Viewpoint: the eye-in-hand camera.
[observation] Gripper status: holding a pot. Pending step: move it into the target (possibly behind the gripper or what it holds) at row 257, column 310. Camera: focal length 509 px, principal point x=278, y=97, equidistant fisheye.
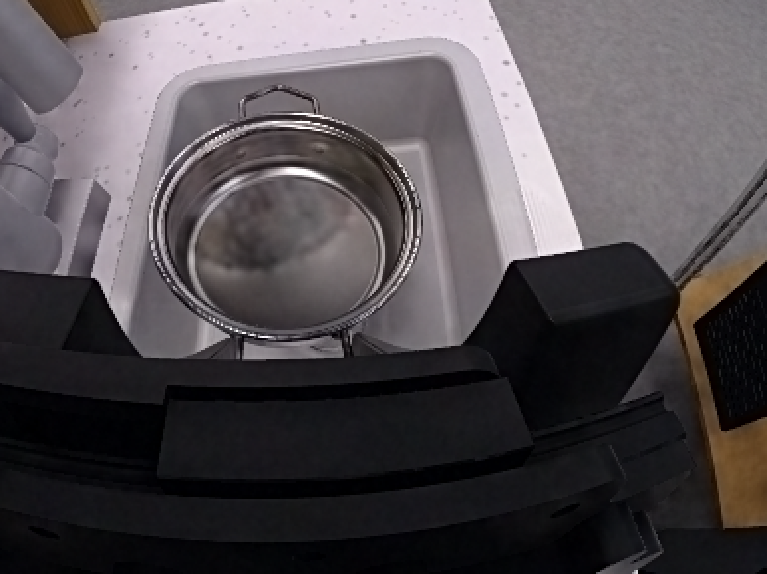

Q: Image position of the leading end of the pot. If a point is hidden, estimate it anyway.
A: x=286, y=250

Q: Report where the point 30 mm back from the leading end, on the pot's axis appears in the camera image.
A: x=284, y=209

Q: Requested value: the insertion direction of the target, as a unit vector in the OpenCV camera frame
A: [0.21, 0.69, 0.70]

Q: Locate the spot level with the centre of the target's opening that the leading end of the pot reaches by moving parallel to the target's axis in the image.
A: x=289, y=259

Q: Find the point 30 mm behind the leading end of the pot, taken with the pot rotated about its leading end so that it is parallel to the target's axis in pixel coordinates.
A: x=269, y=213

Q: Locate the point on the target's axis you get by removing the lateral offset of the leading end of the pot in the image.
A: x=307, y=248

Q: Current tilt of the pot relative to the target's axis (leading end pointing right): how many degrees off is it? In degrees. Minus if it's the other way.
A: -10.5

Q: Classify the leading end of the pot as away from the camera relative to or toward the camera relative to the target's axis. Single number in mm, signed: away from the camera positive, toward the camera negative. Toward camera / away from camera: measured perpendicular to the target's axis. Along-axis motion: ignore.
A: +2.8

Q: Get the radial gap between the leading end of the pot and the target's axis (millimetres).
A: 8.9 mm
